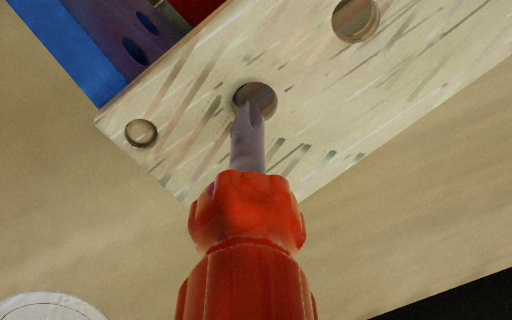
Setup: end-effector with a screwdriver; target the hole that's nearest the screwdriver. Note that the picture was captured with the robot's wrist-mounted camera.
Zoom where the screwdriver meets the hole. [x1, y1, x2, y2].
[190, 50, 310, 170]
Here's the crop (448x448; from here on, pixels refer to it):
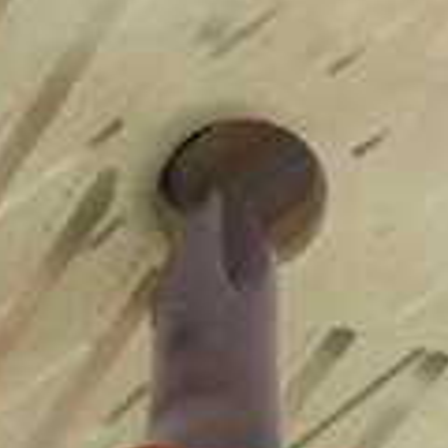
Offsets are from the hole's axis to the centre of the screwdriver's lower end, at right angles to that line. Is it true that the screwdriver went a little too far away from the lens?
No
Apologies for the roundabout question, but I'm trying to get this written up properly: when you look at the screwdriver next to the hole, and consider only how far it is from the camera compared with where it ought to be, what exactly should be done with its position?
Move it farther from the camera
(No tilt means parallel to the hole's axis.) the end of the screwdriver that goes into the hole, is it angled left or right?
right
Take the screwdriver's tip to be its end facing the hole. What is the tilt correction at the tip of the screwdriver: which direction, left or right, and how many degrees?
Left, 4.0°
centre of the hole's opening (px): [242, 199]
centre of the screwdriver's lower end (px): [215, 213]
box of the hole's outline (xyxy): [157, 120, 327, 276]
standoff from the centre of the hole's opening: 5.2 mm
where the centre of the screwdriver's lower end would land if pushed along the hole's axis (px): [211, 188]
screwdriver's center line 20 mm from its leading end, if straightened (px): [232, 322]
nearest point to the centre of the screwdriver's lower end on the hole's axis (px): [247, 224]
